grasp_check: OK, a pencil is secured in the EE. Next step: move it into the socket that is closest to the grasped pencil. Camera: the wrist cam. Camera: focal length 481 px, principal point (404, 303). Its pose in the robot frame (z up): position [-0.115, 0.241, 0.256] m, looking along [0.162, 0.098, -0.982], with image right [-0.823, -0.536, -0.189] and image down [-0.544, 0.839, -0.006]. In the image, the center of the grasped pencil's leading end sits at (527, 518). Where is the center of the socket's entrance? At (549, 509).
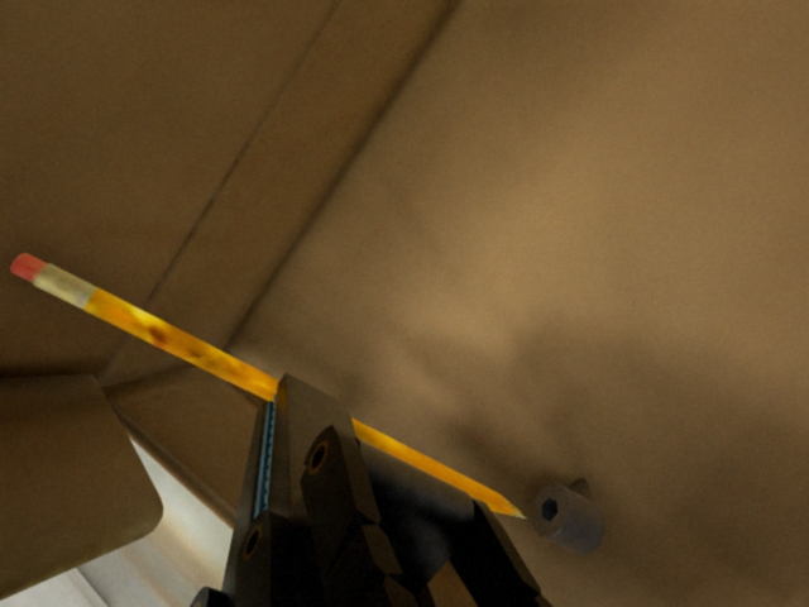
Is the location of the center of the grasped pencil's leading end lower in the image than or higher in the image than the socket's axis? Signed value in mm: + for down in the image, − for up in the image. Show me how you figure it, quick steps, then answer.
Leading end at (527, 518), socket at (549, 509)
Gap along the axis ≈ 9.8 mm
Pushed straight in, it lands at (545, 527)
Its miss has a component of 18.0 px down in the image
Scale that way ≈ 2.52 px/mm
Offset = 18.0 / 2.52 = 7.1 mm
Answer: +7.1

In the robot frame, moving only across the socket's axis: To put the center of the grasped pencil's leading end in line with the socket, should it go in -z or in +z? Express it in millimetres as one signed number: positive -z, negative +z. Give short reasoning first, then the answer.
Move down in the image ≈ -7.2 mm, along [-0.15, 0.93, 0.33]
Move away from the camera ≈ 1.6 mm, along [0.39, 0.36, -0.85]
z: -7.2 × 0.33 + 1.6 × -0.85 = -3.7 mm
Answer: +3.7

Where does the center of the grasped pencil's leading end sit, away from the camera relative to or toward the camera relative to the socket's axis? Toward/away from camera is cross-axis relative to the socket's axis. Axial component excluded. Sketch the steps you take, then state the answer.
Leading end at (527, 518), socket at (549, 509)
Gap along the axis ≈ 9.8 mm
Pushed straight in, it lands at (545, 527)
Its miss has a component of 2.6 px toward the camera
Scale that way ≈ 1.7 px/mm
Offset = 2.6 / 1.7 = 1.5 mm
Answer: toward

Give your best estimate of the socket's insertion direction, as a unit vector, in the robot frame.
[-0.91, 0.00, -0.41]

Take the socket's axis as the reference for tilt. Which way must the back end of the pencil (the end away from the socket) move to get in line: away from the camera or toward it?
Away from the camera

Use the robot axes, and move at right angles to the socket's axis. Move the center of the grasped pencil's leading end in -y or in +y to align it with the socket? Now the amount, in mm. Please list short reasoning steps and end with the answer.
Move down in the image ≈ -7.2 mm, along [-0.15, 0.93, 0.33]
Move away from the camera ≈ 1.6 mm, along [0.39, 0.36, -0.85]
y: -7.2 × 0.93 + 1.6 × 0.36 = -6.1 mm
Answer: -y, 6.1 mm

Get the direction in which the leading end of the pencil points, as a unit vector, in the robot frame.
[-0.86, 0.05, -0.51]
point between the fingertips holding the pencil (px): (303, 414)
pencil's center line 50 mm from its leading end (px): (433, 471)
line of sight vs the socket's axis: 50°
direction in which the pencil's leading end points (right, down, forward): [0.78, 0.51, 0.37]
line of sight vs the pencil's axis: 45°
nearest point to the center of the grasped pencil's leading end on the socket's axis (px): (531, 500)
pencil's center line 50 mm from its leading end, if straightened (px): (426, 467)
